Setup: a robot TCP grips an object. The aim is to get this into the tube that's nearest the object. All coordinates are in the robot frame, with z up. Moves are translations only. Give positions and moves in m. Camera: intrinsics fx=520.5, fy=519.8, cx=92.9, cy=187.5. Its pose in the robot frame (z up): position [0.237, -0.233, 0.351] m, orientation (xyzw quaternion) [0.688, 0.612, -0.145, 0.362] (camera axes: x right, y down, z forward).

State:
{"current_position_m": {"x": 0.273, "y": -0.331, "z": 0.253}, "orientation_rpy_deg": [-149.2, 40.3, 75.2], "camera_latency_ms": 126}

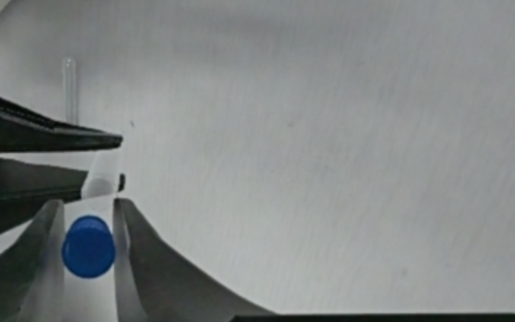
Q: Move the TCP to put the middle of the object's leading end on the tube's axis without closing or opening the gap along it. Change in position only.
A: {"x": -0.001, "y": 0.000, "z": 0.000}

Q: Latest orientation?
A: [-149.2, 40.3, 75.2]

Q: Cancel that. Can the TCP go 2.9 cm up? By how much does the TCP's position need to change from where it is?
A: {"x": 0.000, "y": 0.000, "z": 0.029}
